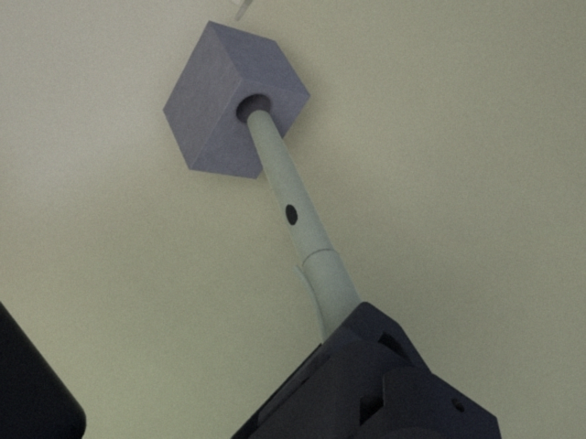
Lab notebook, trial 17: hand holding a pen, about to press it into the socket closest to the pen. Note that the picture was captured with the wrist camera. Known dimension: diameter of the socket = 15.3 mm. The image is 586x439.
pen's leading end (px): (257, 117)
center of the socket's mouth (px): (253, 109)
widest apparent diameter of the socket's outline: 37 px
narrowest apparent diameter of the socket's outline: 27 px
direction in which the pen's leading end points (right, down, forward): [-0.28, -0.67, 0.69]
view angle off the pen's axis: 37°
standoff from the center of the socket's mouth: 3 mm
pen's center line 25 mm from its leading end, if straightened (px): (280, 158)
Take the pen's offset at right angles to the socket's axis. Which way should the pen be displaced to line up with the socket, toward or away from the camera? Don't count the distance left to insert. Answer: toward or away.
toward
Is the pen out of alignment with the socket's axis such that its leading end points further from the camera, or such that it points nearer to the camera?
further
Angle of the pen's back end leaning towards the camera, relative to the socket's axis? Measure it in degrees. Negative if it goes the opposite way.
9
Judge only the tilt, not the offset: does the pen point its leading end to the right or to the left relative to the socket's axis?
right
